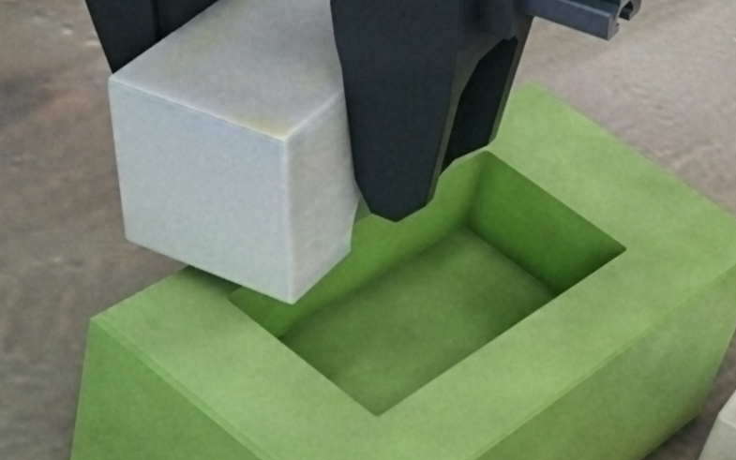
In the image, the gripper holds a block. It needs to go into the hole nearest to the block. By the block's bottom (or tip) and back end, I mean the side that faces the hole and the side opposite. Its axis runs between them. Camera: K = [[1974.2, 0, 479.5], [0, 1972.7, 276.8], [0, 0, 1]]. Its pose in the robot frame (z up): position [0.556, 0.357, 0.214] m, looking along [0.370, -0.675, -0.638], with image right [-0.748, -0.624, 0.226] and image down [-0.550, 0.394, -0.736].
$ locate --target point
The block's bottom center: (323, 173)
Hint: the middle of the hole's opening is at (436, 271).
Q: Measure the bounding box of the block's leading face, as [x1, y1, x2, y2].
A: [123, 60, 504, 308]
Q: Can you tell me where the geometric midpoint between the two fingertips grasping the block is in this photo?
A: (304, 134)
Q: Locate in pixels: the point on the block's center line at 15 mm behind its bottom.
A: (321, 92)
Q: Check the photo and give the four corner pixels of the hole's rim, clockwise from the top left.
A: (223, 296), (486, 149), (628, 249), (376, 417)
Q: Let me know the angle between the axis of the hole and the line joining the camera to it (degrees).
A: 50.2
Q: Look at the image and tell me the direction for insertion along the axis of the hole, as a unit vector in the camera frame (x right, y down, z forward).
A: [-0.23, 0.74, 0.64]
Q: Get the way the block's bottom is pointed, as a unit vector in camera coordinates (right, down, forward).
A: [-0.02, 0.80, 0.61]
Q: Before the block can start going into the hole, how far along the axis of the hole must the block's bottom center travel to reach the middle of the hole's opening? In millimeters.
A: 6 mm
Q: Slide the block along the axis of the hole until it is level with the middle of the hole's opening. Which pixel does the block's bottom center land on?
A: (317, 203)
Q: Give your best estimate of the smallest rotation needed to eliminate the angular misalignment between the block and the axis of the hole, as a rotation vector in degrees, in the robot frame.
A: [5, -11, 0]
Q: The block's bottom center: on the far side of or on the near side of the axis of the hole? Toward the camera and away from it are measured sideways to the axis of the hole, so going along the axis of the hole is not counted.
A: far side
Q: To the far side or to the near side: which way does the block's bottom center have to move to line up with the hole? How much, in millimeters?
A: 9 mm to the near side
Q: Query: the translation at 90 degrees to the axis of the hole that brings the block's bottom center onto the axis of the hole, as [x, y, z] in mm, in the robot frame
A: [-22.3, -3.7, 0.0]
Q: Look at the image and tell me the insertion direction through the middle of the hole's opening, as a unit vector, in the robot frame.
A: [0.00, 0.00, -1.00]
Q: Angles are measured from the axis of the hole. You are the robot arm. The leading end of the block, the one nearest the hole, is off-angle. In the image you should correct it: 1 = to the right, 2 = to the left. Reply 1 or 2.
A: 2
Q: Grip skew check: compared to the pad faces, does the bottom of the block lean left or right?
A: right
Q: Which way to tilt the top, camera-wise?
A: Toward the camera.
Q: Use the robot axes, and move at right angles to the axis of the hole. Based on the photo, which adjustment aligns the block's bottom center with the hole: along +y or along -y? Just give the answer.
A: -y
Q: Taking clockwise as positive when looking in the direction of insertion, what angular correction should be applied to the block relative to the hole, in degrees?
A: 9.2°
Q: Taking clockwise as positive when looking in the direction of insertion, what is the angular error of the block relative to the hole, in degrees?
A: -9.2°
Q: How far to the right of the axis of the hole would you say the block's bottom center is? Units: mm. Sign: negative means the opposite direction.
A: -21
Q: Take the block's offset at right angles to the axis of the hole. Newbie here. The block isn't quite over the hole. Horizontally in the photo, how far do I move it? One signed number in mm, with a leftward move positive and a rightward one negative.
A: -21 mm
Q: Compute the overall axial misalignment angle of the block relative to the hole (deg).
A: 12.3
